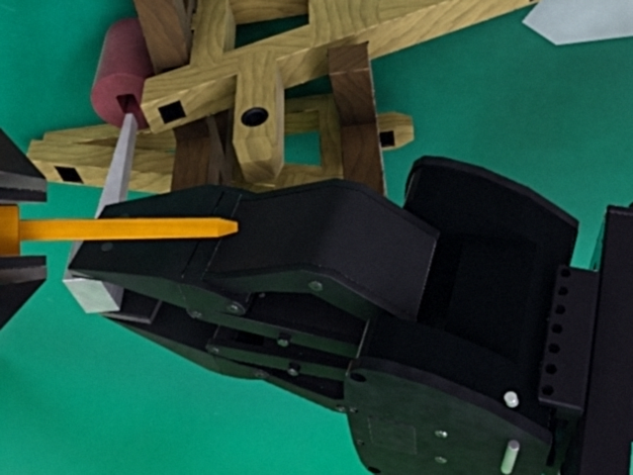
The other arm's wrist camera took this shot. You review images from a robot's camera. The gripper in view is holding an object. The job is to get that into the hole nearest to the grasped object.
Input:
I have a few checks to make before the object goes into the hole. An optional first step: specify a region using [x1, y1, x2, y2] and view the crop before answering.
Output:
[80, 70, 180, 170]
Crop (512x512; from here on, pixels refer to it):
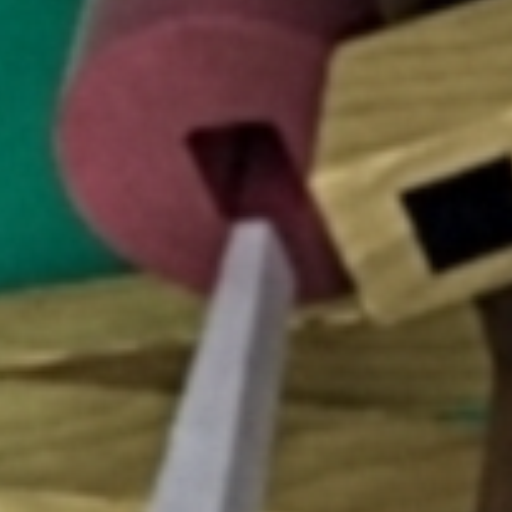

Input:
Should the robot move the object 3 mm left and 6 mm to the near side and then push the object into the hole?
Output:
Yes. It's already straight, so go ahead.

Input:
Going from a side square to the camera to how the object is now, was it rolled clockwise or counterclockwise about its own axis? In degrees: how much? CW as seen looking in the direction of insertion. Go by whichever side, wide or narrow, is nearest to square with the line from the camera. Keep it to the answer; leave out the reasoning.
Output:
counterclockwise, 29 degrees

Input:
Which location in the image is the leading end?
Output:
(266, 249)

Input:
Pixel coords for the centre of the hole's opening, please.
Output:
(248, 171)

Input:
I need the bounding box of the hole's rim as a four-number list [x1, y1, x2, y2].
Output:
[178, 117, 317, 224]

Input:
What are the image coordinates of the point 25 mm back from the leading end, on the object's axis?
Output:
(214, 479)

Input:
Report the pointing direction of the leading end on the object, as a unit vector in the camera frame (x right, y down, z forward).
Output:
[0.01, -0.79, 0.62]

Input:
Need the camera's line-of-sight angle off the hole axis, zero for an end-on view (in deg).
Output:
43 degrees

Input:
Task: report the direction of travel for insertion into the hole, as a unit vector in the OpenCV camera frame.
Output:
[-0.02, -0.78, 0.62]

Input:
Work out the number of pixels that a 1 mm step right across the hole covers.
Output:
13.3

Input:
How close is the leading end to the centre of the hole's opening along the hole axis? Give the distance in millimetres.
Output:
2 mm

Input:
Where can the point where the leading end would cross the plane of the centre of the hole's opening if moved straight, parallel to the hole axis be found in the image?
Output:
(270, 229)

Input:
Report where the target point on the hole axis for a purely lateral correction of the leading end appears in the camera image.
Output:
(244, 191)
